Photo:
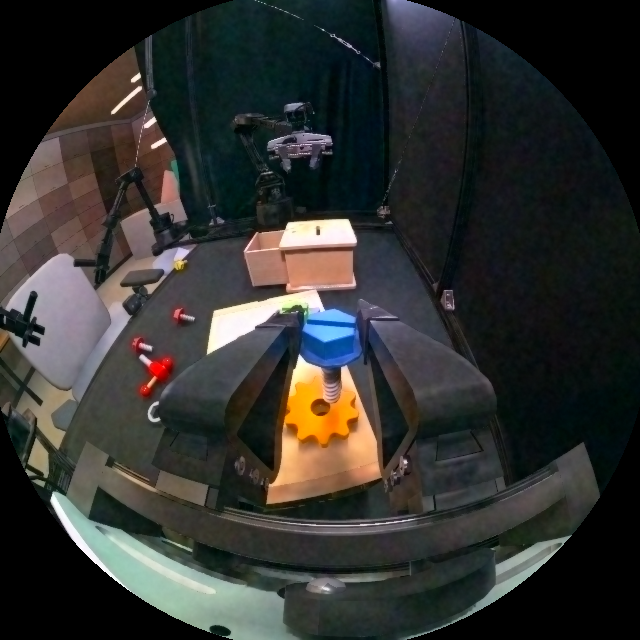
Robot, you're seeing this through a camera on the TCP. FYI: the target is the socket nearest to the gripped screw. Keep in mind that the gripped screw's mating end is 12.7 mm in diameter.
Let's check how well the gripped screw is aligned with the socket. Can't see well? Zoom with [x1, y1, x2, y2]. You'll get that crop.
[270, 330, 380, 440]
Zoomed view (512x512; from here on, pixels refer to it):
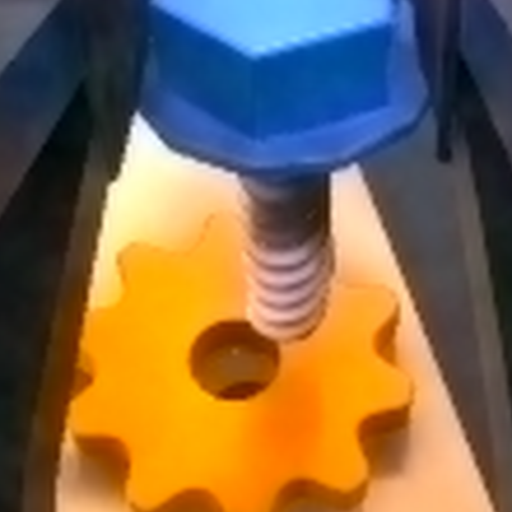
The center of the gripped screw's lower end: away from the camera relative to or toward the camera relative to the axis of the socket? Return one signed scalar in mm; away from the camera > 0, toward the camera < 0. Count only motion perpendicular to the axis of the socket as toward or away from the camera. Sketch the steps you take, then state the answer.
Bottom at [288, 311], socket at [234, 359]
Gap along the axis ≈ 11.0 mm
Pushed straight in, it lands at [289, 345]
Its miss has a component of 9.6 px away from the camera
Scale that way ≈ 5.95 px/mm
Offset = 9.6 / 5.95 = 1.6 mm
=> 1.6
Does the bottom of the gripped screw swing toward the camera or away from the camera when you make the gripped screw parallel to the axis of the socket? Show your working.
If it were straight, the gripped screw would be seen about 28° from end-on
It's seen about 36° from end-on
Its top leans 36 - 28 = 8° away from the camera, so its bottom points toward the camera
=> away
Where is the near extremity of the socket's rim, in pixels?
[236, 400]
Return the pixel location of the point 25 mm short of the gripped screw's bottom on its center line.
[285, 192]
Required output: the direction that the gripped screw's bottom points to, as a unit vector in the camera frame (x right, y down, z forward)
[0.05, 0.82, 0.57]
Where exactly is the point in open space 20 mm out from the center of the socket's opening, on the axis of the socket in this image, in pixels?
[225, 295]
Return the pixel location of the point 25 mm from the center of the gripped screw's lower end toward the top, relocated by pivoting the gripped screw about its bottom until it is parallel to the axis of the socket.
[284, 215]
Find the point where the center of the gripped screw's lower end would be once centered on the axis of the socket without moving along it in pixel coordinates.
[229, 326]
